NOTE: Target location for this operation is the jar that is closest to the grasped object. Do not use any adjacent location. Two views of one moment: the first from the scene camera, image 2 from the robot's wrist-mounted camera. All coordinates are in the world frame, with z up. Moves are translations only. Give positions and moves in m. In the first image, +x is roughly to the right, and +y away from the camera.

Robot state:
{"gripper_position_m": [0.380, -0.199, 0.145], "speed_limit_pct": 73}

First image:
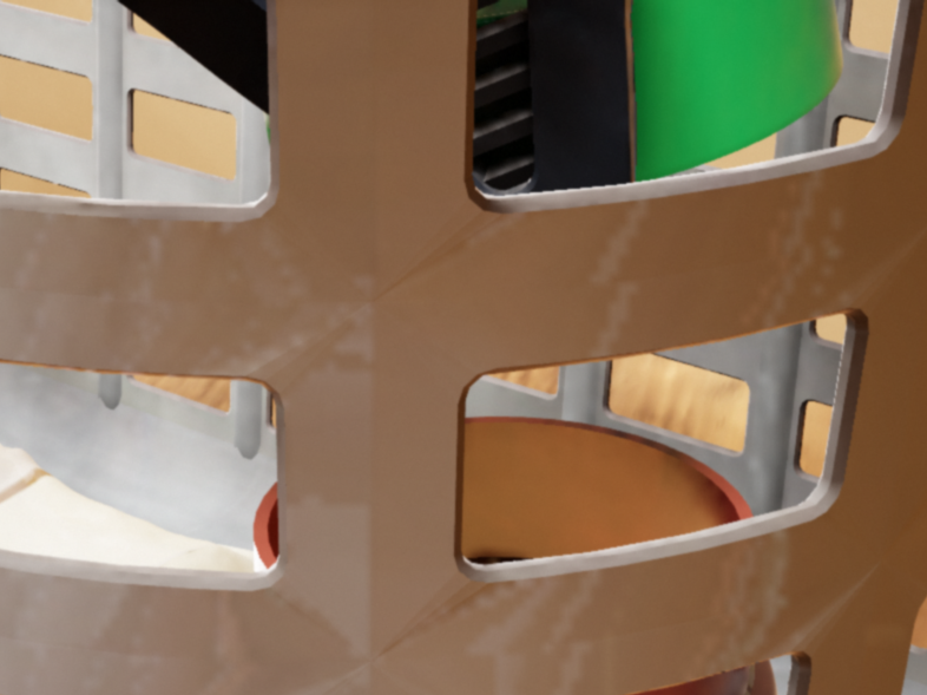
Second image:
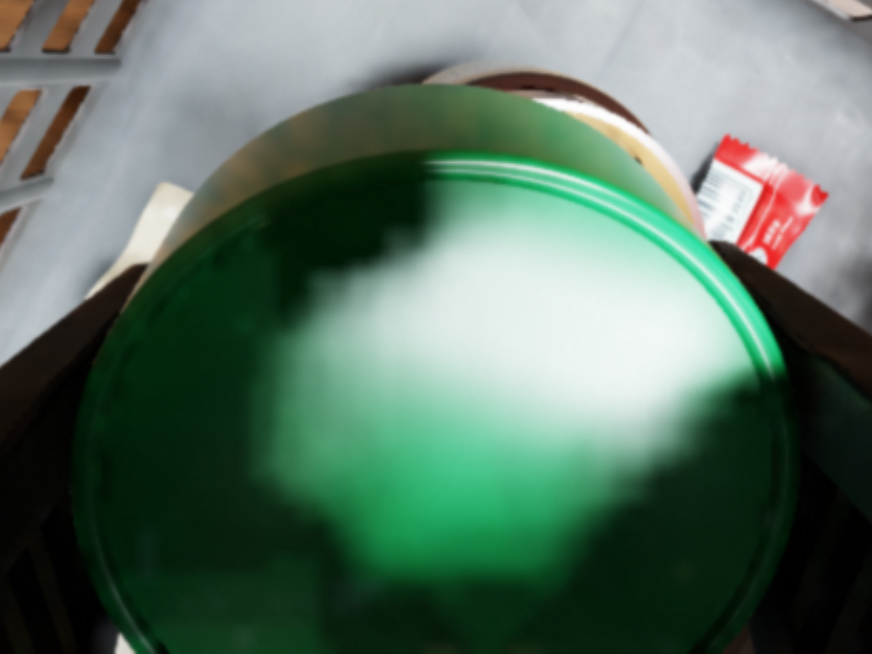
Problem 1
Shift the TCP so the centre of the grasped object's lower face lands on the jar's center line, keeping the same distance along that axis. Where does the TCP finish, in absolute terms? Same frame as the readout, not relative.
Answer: [0.374, -0.220, 0.145]

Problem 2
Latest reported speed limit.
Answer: 73%

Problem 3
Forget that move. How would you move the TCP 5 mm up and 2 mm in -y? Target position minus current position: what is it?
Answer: [0.000, -0.002, 0.005]
